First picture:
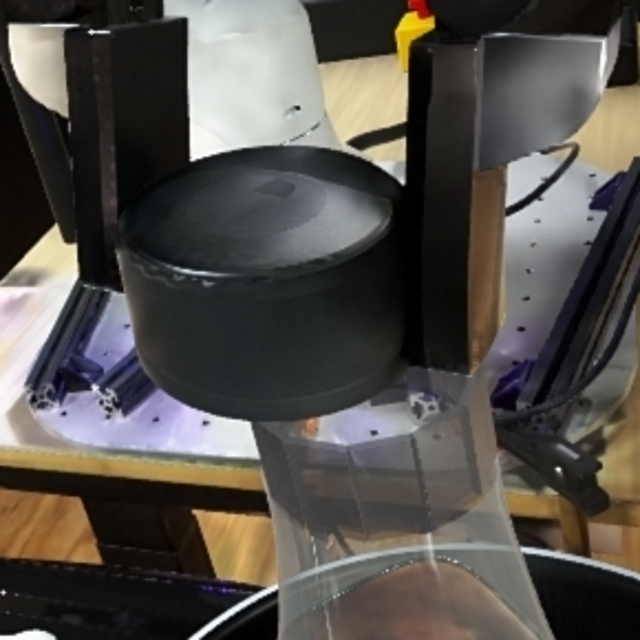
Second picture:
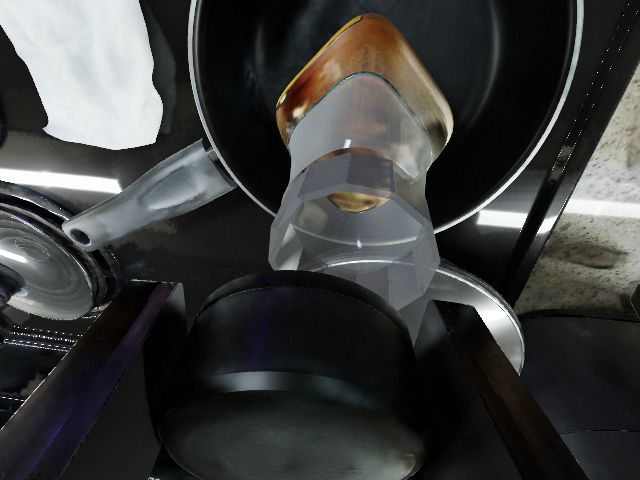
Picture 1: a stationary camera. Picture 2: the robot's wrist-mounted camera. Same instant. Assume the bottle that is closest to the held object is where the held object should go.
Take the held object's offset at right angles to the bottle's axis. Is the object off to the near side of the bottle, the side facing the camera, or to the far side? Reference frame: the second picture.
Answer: far
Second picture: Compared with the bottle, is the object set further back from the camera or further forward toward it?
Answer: Further back
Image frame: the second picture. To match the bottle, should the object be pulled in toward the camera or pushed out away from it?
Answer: Pulled in
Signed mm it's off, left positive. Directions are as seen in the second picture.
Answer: 6 mm
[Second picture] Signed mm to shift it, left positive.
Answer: -6 mm
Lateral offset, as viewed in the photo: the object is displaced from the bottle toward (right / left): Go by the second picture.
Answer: Left
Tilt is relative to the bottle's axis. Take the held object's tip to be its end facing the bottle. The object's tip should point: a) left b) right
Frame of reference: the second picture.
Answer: b
